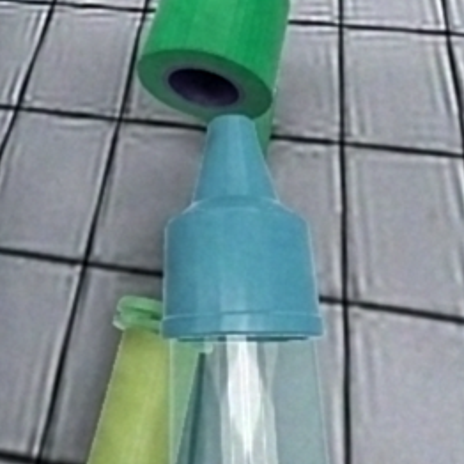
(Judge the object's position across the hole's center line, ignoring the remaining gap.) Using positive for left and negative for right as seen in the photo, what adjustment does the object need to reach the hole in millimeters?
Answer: +9 mm
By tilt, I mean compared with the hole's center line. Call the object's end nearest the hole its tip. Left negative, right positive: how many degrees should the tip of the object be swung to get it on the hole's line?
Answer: 15°
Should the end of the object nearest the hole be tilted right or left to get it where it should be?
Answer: right
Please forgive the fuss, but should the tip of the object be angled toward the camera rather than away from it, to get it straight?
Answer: No
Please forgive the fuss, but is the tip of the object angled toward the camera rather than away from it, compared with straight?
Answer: Yes
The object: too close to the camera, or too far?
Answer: Too close
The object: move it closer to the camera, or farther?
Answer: Farther
